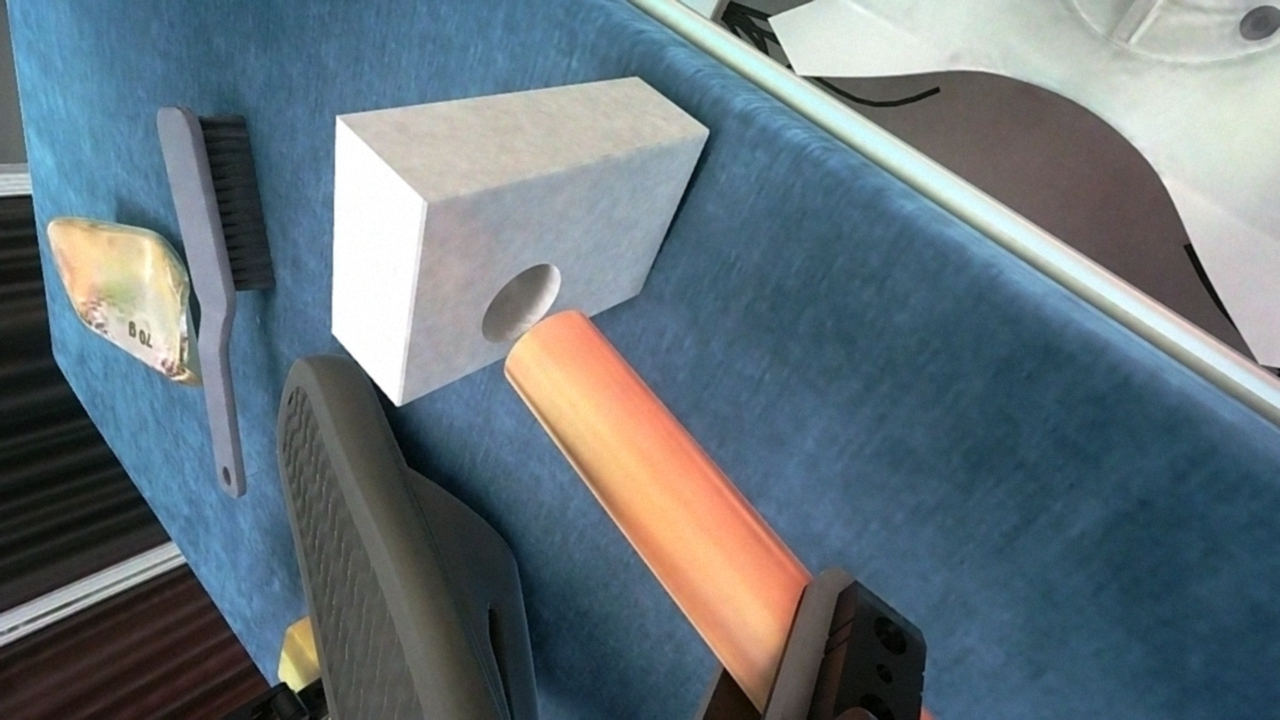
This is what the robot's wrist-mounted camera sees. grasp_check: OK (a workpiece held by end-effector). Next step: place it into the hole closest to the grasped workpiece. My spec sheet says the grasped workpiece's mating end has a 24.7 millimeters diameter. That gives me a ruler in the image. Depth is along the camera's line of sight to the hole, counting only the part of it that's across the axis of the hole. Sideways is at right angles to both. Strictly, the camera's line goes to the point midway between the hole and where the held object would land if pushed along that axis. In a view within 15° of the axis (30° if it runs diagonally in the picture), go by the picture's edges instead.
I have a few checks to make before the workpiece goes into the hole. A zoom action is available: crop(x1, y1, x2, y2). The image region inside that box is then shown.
crop(430, 170, 890, 630)
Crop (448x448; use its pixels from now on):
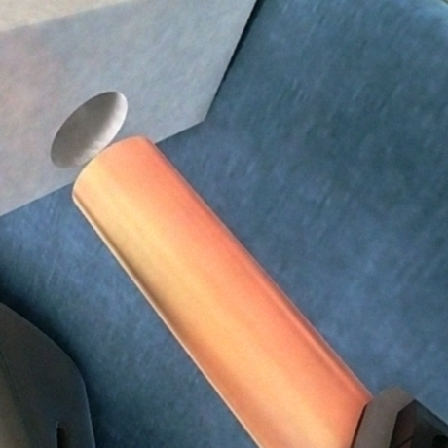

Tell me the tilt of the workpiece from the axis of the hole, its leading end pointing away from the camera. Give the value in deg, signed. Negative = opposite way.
+2

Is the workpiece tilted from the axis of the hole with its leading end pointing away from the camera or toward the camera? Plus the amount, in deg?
Away, 2°

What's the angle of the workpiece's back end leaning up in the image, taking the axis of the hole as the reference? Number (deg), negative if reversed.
-6

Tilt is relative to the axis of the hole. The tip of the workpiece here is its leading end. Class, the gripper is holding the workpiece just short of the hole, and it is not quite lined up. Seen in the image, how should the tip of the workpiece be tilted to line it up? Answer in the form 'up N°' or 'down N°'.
down 6°

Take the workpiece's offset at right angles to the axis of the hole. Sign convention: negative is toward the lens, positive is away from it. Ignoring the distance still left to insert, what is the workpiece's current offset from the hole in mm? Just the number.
-3

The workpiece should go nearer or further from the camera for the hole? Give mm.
Further, 3 mm.
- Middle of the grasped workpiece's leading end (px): [112, 171]
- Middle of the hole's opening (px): [90, 131]
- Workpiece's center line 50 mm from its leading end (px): [239, 326]
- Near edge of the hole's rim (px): [72, 113]
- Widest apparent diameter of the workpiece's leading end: 98 px
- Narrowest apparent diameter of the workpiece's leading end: 44 px
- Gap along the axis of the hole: 14 mm
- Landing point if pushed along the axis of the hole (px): [77, 136]
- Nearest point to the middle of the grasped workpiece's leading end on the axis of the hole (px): [125, 165]
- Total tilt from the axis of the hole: 6°
